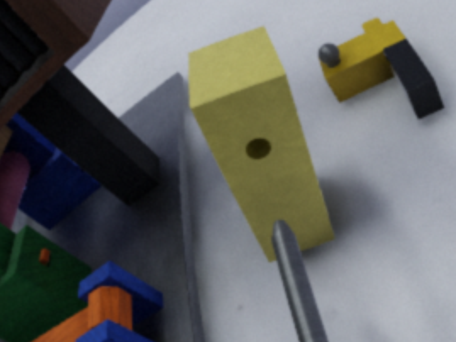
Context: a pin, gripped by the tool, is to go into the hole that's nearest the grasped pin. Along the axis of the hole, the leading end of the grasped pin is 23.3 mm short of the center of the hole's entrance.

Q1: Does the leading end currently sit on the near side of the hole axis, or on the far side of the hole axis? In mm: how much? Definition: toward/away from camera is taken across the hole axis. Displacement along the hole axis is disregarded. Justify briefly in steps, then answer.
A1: Leading end at [279, 222], hole at [258, 148]
Gap along the axis ≈ 23.3 mm
Pushed straight in, it lands at [263, 165]
Its miss has a component of 16.9 px to the far side
Scale that way ≈ 2.77 px/mm
Offset = 16.9 / 2.77 = 6.1 mm
Answer: Far side, 6.1 mm
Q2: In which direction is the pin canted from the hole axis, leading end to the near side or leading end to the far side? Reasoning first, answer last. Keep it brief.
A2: Leading end at [279, 222]
30 mm back along its center line: [310, 332]
If it were straight, that would be at [309, 324]
The difference has a component of 8.5 px to the far side
At about 2.22 px/mm, that's 8.5 / 2.22 = 3.8 mm
Its back end leans asin(3.8 / 30) = 7° that way, so its leading end points to the near side
Answer: Near side
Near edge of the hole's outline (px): [255, 138]
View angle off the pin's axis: 55°
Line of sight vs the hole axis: 37°
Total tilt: 7°
